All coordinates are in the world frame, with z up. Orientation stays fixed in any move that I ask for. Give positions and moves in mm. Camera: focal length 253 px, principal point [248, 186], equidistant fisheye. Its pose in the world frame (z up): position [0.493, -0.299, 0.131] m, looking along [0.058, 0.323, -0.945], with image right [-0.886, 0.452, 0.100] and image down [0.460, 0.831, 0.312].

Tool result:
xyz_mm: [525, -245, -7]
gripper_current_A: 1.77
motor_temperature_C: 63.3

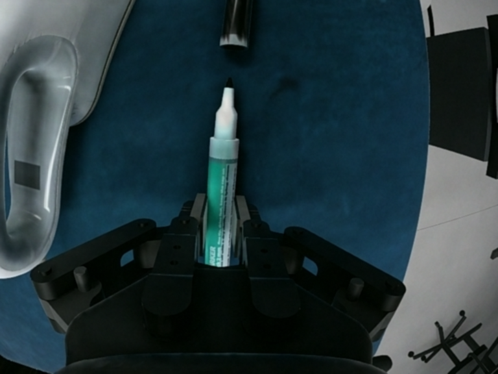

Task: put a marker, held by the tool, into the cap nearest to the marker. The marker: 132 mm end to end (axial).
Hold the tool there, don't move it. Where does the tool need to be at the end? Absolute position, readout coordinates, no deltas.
[525, -245, -7]
